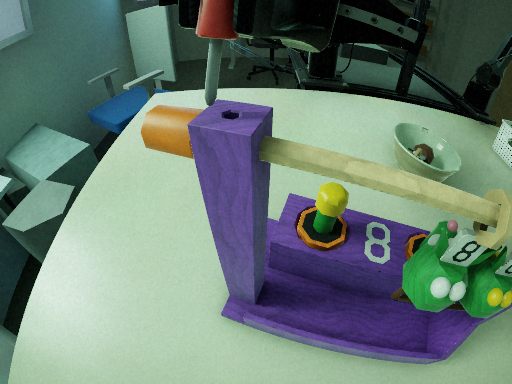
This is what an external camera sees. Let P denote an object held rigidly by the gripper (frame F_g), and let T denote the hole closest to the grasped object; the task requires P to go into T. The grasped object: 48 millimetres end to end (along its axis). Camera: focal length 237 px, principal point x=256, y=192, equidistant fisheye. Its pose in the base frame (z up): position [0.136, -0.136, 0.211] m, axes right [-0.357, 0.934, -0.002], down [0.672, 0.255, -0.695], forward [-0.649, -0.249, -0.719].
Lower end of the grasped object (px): x=209, y=105
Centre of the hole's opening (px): x=231, y=114
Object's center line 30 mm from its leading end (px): x=219, y=20
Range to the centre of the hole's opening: 8.5 cm
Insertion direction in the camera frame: [0.00, 0.69, 0.72]
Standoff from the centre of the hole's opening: 3.5 mm
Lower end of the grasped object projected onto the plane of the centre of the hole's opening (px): x=210, y=113
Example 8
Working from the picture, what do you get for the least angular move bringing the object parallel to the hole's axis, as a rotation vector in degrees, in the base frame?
[6, 10, 0]
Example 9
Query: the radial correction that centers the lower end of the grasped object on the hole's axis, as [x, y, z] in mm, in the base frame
[-2.0, 7.5, 0.0]
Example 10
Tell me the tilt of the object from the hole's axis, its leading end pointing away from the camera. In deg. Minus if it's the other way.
-5
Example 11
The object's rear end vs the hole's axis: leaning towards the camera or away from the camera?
Away
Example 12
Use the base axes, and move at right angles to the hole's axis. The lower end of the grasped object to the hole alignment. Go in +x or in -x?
-x
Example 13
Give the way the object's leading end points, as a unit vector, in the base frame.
[0.17, -0.11, -0.98]
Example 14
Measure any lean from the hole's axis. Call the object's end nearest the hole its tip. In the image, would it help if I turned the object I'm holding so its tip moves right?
Yes
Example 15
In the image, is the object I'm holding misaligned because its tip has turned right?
No
